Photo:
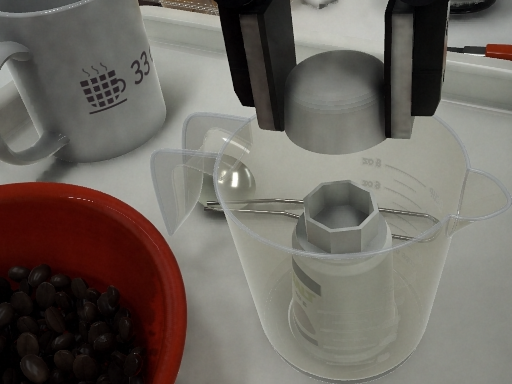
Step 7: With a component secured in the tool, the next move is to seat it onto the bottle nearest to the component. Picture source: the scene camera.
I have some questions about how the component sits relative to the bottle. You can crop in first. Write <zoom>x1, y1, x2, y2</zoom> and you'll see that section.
<zoom>180, 30, 480, 330</zoom>
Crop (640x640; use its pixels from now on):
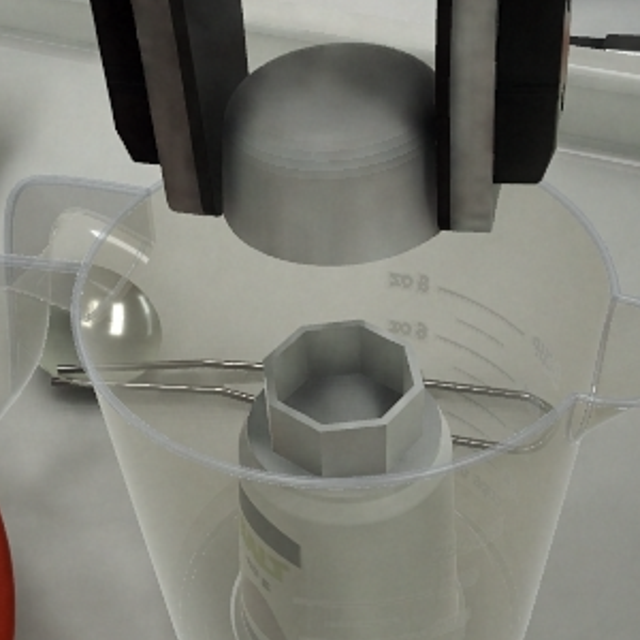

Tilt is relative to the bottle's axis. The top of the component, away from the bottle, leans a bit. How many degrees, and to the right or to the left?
2° to the left

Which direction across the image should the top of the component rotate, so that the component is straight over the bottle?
Right

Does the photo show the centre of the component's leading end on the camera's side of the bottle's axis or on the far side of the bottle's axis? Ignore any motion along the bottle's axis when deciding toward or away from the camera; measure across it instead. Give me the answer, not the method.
camera's side

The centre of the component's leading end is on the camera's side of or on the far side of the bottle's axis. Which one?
camera's side

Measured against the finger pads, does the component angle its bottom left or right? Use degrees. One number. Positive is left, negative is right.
0

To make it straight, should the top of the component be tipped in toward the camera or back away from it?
It should be tipped 2 degrees in toward the camera.

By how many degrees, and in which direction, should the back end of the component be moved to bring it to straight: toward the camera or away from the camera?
2°, toward the camera
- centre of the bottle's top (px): (341, 373)
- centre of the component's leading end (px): (341, 191)
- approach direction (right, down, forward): [0.12, 0.73, 0.67]
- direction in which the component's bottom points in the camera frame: [0.15, 0.75, 0.65]
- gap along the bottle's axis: 41.4 mm
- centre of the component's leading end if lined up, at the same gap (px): (336, 159)
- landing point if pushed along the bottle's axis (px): (346, 406)
